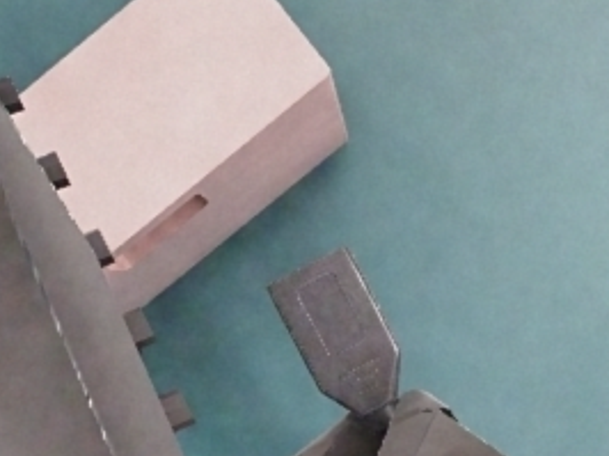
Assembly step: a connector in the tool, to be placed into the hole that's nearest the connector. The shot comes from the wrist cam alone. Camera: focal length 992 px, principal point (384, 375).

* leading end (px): (307, 265)
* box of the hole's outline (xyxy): [104, 192, 211, 272]
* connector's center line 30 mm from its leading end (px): (378, 404)
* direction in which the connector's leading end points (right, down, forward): [-0.46, -0.89, -0.04]
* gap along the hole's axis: 22 mm
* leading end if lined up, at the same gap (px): (233, 325)
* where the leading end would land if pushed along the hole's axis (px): (233, 173)

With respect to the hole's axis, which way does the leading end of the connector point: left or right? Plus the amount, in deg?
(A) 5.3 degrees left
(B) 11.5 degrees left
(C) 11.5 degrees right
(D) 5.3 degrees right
C

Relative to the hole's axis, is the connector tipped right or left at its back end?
left

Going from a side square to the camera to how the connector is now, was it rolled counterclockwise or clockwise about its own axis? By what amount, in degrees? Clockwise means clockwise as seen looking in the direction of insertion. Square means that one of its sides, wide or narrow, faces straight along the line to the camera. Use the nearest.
counterclockwise, 2.2 degrees

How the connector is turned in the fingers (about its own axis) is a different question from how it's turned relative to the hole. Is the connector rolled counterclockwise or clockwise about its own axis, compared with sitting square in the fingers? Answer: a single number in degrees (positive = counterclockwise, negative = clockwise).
-15.4
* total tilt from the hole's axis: 11.5 degrees
